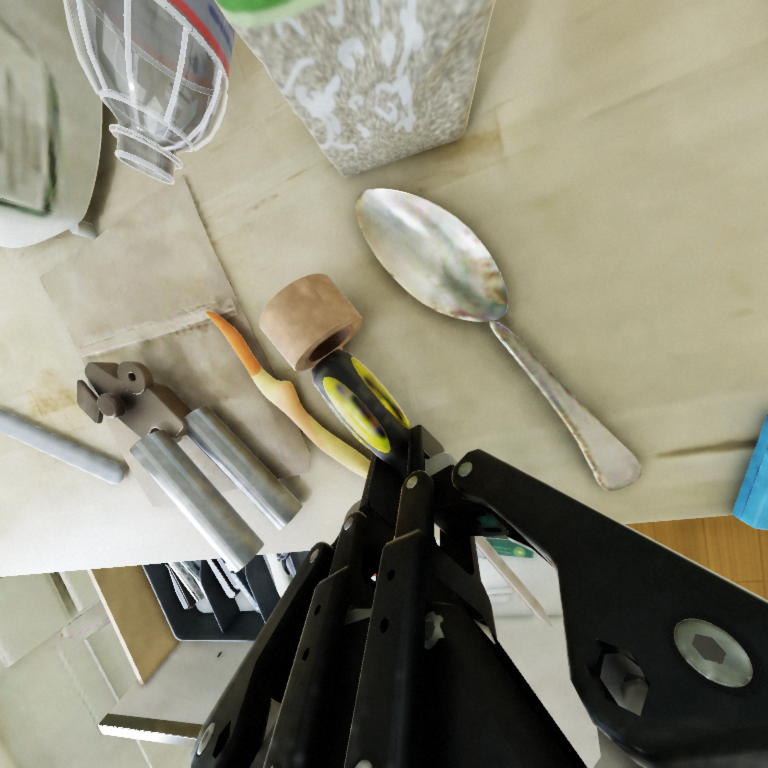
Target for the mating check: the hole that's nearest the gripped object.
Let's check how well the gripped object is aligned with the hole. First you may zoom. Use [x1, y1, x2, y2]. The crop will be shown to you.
[240, 290, 440, 490]
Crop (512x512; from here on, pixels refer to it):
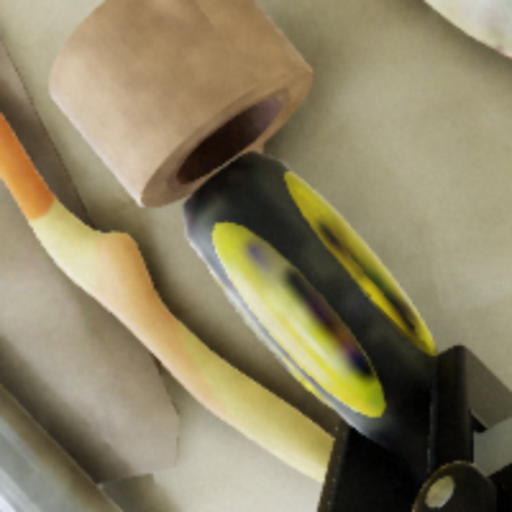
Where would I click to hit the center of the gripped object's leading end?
(215, 175)
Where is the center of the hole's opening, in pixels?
(230, 141)
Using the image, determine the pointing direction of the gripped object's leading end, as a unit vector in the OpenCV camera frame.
[-0.64, -0.76, -0.08]
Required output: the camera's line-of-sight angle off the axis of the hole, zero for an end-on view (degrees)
76.3°
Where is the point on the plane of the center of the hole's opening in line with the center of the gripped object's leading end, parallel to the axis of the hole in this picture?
(206, 164)
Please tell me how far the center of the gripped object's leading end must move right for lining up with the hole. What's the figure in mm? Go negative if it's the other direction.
6.5
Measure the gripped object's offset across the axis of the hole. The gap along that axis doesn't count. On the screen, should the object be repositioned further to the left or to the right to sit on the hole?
It should be repositioned further to the right.
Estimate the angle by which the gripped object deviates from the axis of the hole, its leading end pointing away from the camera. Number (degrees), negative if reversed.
-3.5
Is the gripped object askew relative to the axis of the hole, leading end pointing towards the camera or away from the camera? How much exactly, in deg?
Towards, 3.5°
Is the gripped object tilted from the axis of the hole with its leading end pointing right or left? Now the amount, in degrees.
Left, 1.3°
